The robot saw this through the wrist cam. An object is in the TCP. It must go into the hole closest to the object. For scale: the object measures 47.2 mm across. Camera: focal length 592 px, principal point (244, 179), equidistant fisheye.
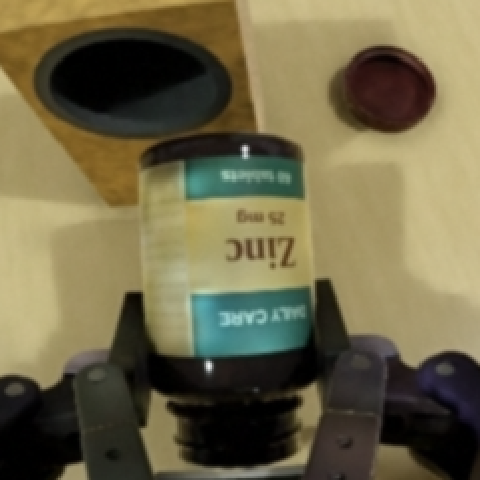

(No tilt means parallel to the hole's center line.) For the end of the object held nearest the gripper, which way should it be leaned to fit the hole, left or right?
left
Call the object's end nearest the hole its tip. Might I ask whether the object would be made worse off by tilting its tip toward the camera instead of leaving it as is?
Yes
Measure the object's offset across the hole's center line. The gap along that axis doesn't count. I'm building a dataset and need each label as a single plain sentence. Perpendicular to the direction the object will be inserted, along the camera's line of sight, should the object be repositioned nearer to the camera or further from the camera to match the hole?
It should be repositioned nearer to the camera.
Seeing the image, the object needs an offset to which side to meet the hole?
The left
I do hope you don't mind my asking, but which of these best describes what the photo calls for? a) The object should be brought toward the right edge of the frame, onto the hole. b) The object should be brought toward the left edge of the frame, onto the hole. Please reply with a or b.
b
